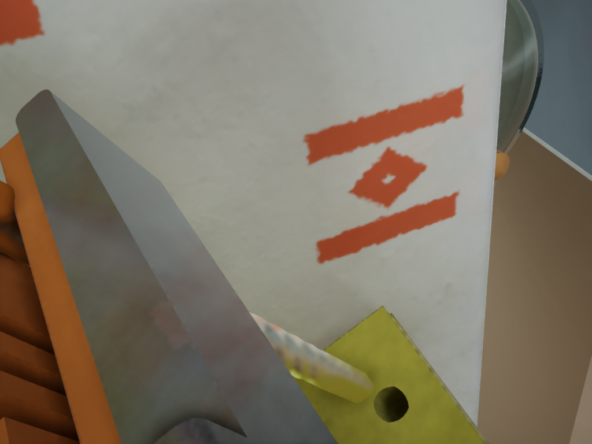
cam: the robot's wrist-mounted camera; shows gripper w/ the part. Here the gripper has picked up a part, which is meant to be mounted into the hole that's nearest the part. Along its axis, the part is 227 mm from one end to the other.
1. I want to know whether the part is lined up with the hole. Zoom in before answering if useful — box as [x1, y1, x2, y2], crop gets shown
[290, 294, 440, 444]
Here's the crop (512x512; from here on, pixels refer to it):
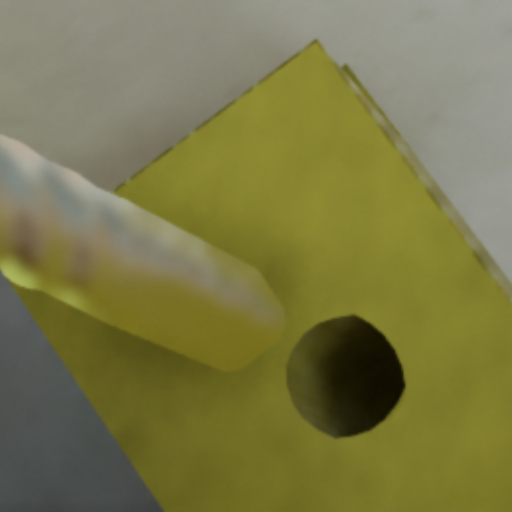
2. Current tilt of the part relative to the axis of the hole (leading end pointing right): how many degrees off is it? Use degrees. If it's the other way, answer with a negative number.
5
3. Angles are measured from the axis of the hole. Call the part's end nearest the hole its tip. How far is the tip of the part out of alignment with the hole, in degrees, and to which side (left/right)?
5 degrees, right
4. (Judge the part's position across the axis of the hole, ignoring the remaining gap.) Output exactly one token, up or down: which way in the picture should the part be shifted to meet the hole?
down
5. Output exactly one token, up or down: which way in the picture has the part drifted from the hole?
up
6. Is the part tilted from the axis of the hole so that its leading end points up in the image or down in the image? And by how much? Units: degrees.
1° down
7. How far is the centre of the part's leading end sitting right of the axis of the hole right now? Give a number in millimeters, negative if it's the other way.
-2.1
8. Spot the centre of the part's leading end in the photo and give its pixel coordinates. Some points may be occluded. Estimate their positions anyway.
[239, 319]
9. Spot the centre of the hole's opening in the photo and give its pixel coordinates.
[345, 376]
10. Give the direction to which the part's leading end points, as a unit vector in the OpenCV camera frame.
[0.39, 0.35, 0.85]
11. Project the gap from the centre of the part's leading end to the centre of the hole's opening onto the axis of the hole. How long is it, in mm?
Hard to tell when looking along the axis: about 9 to 26 mm. A look from the side would settle it.
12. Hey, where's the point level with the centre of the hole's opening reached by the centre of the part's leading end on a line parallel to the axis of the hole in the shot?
[312, 361]
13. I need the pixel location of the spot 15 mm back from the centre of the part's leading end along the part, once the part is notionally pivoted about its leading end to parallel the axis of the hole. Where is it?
[173, 280]
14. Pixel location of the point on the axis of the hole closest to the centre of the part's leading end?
[276, 335]
